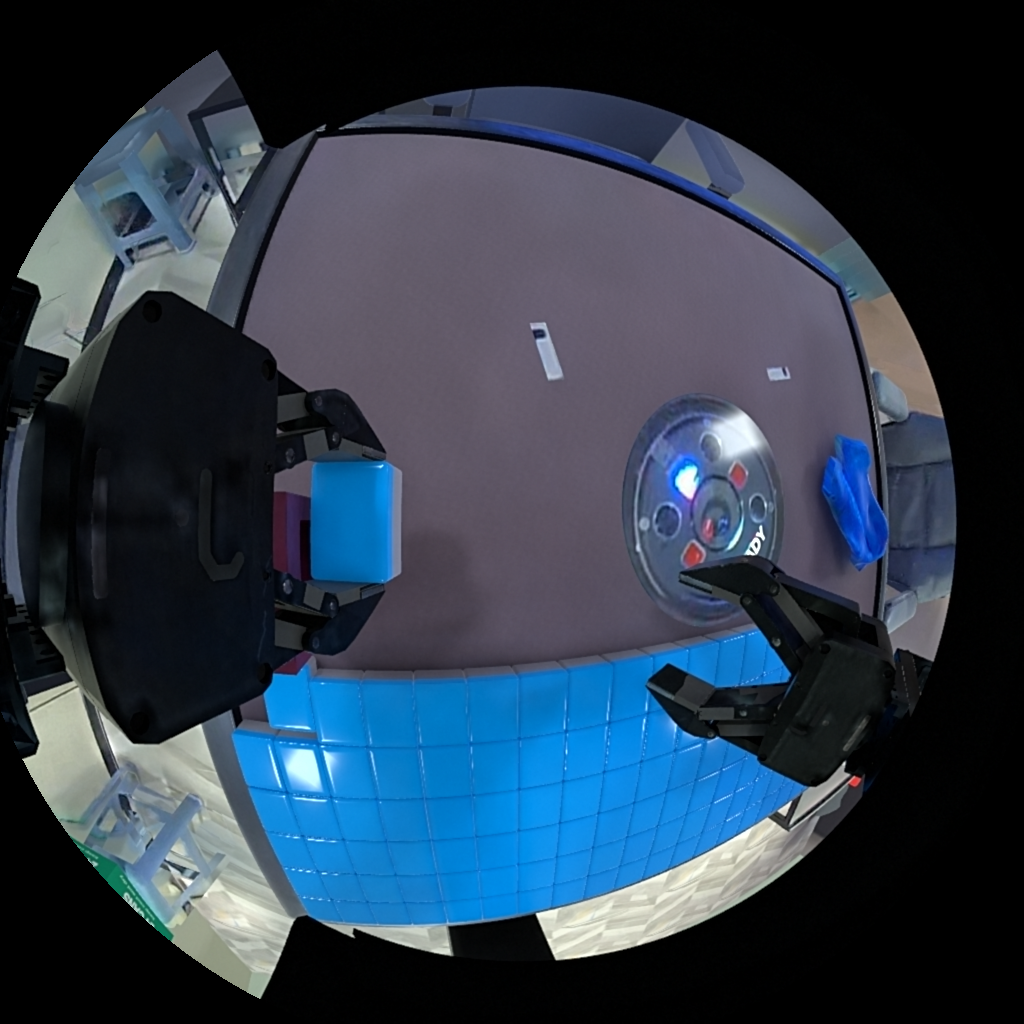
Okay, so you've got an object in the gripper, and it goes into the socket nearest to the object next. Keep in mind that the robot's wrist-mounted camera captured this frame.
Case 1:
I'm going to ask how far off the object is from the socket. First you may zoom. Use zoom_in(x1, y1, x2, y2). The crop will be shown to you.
zoom_in(180, 390, 630, 840)
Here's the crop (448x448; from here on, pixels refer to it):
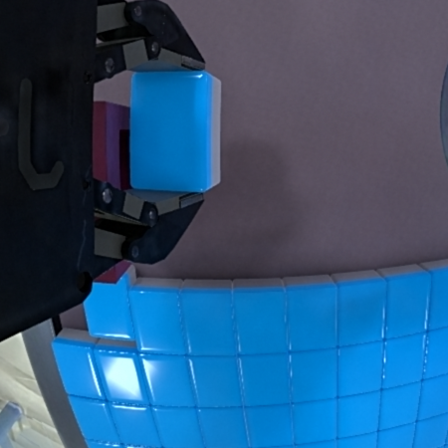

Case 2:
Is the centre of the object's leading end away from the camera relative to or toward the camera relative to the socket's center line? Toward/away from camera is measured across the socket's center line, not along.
Toward

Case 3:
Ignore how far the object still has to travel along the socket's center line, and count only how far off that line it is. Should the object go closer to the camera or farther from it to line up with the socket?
Farther

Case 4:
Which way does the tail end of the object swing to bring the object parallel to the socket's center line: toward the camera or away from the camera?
Away

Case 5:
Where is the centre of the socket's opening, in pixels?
(129, 185)

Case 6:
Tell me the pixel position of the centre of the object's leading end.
(141, 130)

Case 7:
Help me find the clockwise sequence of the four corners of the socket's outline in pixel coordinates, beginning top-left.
(119, 129), (136, 129), (140, 231), (124, 247)

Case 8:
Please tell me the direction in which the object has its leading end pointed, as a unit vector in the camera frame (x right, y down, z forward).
[-1.00, -0.01, -0.06]

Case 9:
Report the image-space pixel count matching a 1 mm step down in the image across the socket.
2.1

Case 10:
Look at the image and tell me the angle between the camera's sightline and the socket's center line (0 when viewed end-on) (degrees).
73 degrees

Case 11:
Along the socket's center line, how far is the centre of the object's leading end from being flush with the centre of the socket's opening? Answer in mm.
7.0 mm

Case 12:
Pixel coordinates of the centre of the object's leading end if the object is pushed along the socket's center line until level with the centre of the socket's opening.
(127, 130)

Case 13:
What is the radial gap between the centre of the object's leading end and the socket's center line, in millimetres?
26.1 mm
